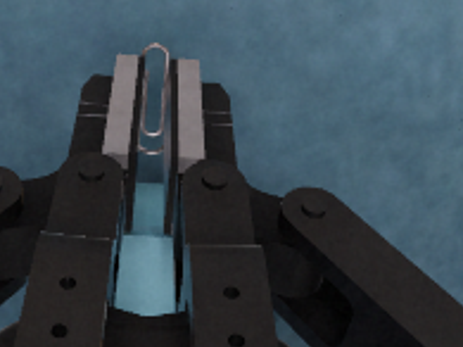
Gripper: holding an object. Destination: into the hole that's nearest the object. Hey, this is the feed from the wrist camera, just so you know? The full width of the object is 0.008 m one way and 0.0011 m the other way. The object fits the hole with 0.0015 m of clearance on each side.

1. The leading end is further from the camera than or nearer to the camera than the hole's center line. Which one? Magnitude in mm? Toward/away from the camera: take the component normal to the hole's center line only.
further, 4.5 mm
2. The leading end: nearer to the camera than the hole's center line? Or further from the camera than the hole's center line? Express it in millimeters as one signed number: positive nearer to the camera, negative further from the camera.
-4.5
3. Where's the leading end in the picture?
(150, 154)
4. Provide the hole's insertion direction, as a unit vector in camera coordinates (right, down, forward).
[-0.08, 0.99, 0.09]
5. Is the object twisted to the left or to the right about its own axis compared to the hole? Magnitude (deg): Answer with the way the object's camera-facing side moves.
Can't tell exactly from this view: somewhere between 9 deg left and 26 deg right. A closer look or another angle would help.
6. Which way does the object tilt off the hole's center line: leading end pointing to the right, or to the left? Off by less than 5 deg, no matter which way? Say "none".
none
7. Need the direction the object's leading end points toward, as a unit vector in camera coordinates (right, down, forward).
[-0.08, 0.98, 0.20]
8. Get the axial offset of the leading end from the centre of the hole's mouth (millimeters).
18.0 mm
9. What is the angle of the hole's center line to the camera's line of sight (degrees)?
70 deg
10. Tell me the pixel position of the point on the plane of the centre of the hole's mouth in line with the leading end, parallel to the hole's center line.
(146, 222)
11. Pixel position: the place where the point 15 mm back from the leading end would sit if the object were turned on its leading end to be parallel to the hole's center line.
(154, 95)
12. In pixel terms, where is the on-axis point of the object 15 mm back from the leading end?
(154, 96)
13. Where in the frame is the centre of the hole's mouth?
(145, 228)
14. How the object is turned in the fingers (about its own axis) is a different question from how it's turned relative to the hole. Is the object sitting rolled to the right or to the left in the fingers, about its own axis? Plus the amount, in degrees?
Unclear from this view: probably between 27 deg left and 7 deg right. A closer look or another angle would help.
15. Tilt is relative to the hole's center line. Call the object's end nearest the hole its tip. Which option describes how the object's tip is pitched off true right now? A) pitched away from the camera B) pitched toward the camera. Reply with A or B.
A
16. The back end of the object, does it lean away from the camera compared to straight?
No
